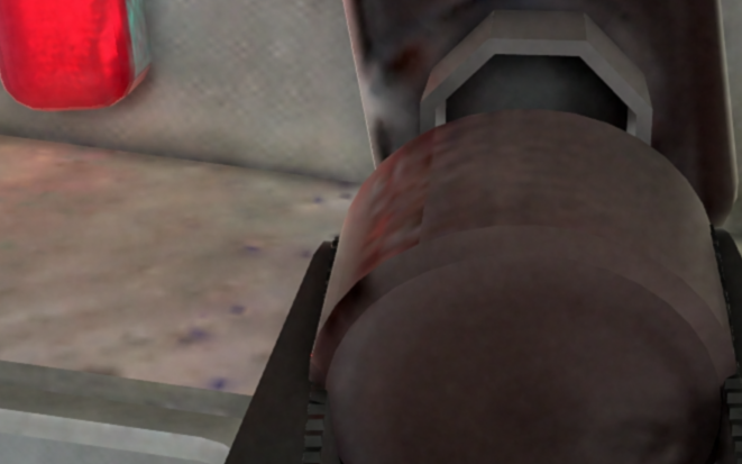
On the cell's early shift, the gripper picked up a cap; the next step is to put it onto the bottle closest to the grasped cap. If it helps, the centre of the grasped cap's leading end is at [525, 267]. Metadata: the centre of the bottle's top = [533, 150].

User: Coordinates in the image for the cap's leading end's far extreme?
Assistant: [516, 406]
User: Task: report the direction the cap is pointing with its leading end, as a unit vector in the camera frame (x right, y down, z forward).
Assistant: [0.05, -0.53, 0.84]
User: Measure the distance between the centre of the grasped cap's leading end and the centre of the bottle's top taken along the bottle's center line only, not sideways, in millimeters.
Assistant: 25 mm
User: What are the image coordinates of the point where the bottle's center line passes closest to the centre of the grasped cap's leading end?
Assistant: [527, 262]
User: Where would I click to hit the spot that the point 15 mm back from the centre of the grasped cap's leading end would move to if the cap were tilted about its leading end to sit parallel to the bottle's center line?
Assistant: [519, 366]
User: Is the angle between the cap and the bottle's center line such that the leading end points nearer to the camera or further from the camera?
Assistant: nearer
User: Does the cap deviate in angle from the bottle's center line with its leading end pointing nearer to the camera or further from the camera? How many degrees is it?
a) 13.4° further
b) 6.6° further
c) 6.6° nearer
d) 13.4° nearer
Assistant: d
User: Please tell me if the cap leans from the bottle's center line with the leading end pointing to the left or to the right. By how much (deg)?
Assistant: left, 2.2°
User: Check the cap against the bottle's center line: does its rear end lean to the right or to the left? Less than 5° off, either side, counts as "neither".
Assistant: neither
